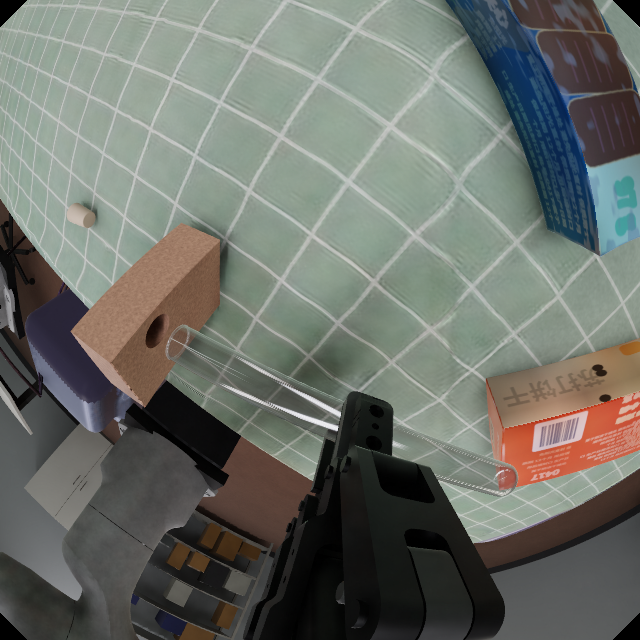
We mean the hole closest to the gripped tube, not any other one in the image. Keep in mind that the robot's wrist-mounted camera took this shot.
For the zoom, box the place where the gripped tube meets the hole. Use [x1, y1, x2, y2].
[130, 290, 320, 480]
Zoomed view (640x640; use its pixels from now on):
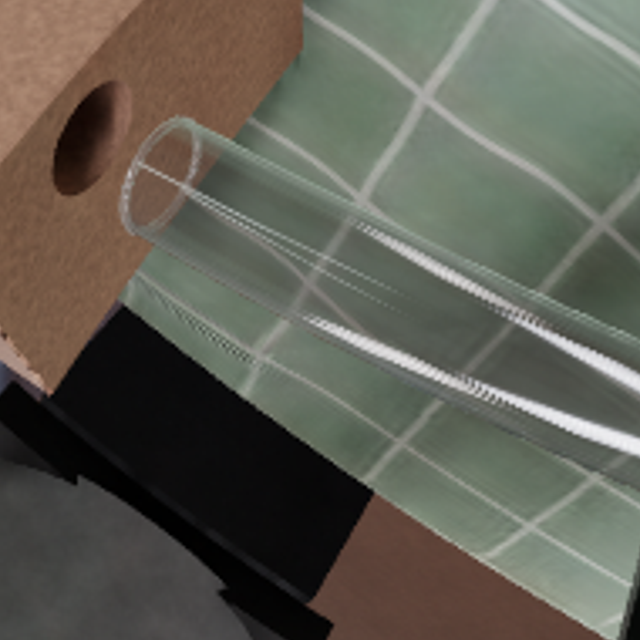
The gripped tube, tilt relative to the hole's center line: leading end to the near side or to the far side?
far side
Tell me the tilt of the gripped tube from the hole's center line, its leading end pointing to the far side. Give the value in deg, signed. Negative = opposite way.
+4
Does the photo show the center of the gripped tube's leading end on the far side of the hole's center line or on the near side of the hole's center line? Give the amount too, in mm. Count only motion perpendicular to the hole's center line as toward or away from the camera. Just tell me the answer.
1.5 mm to the near side
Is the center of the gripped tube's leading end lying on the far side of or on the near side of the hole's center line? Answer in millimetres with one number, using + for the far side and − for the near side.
-1.5
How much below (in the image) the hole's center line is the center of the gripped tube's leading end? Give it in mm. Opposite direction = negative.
-0.5
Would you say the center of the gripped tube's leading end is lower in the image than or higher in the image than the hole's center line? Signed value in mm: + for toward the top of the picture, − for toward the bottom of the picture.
+0.5
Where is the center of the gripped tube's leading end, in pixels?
(158,174)
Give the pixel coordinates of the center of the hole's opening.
(93,138)
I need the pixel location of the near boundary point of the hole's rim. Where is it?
(66,122)
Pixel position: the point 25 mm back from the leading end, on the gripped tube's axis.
(293,248)
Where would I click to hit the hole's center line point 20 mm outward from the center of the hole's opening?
(192,197)
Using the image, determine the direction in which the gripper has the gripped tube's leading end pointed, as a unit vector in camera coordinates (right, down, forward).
[-0.91, -0.40, 0.08]
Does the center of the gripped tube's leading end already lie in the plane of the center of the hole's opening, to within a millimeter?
no
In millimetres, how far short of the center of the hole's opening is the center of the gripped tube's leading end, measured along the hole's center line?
13.8 mm
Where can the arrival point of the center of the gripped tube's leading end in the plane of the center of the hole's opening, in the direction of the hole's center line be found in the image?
(91,133)
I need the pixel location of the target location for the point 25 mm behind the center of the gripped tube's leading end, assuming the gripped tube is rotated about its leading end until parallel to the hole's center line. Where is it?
(294,252)
